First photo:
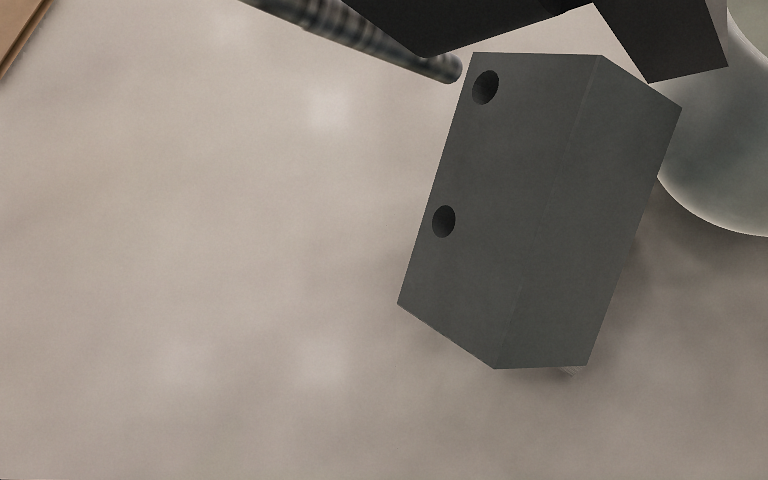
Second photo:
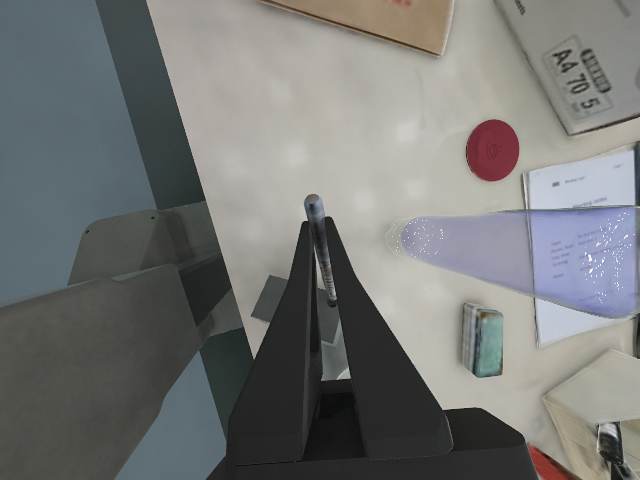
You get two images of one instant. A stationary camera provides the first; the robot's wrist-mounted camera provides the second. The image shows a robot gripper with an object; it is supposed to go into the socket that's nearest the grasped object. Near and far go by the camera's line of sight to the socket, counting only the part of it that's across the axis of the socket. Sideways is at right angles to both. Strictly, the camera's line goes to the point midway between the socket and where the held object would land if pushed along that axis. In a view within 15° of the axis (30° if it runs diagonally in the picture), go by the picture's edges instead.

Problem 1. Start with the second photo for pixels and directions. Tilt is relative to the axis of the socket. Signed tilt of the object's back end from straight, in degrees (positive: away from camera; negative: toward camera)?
+2°
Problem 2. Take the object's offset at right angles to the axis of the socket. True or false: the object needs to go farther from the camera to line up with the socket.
False
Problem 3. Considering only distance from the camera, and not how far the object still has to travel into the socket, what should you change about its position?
Move it closer to the camera
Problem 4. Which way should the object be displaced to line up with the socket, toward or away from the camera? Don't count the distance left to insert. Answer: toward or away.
toward
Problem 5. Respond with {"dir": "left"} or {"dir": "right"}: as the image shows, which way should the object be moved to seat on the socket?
{"dir": "left"}
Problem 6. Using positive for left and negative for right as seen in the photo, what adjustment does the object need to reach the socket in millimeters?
+2 mm
